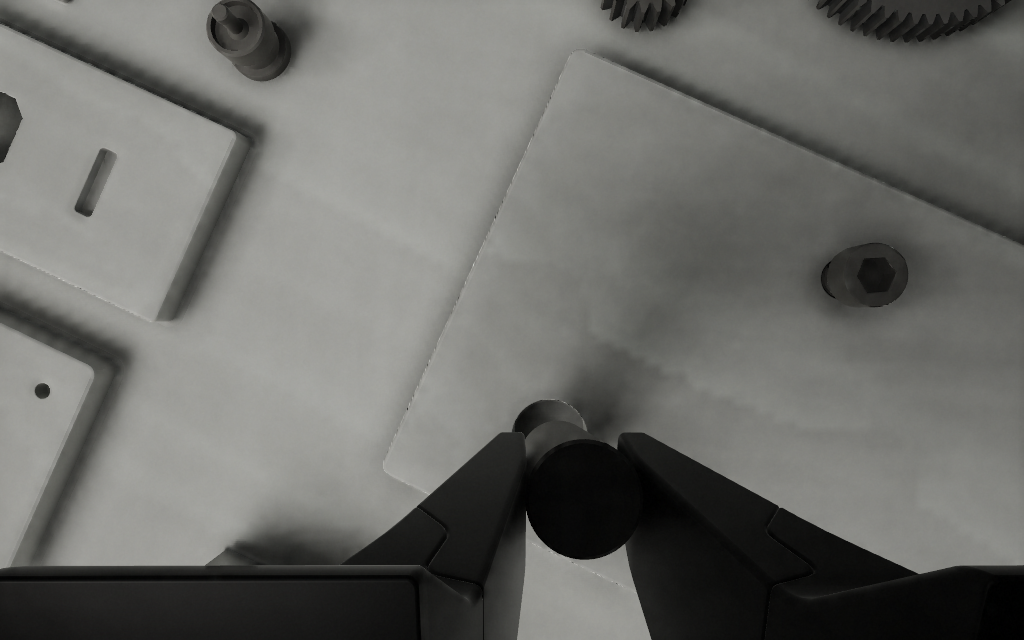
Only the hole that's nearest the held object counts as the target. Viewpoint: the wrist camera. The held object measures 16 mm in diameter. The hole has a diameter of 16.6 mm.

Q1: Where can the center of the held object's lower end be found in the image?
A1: (557, 459)
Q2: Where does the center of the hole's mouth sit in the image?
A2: (549, 437)
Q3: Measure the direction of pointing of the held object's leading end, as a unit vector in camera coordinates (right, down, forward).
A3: [0.00, 0.10, 1.00]
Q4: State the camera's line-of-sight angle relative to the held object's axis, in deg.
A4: 7°
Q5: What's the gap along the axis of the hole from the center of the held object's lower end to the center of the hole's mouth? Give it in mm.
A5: Hard to tell when looking along the axis: roughly 0 to 15 mm. A look from the side would settle it.
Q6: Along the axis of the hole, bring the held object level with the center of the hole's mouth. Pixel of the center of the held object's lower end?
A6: (556, 449)
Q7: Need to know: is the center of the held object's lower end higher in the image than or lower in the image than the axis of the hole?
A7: Lower
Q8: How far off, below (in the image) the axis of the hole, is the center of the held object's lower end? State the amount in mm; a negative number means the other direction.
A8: 2.7
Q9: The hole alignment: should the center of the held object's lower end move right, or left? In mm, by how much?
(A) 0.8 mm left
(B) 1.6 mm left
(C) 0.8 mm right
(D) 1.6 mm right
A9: B
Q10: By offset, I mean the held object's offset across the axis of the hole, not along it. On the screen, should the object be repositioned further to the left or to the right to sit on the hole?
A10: It should be repositioned further to the left.
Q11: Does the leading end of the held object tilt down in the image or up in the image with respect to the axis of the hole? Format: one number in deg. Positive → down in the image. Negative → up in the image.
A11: 6
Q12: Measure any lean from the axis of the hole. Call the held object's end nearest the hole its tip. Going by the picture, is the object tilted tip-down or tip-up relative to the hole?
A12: tip-down
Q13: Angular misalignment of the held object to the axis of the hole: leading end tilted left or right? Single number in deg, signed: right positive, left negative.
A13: -3
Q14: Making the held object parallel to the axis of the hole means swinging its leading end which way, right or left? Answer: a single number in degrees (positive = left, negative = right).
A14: -3
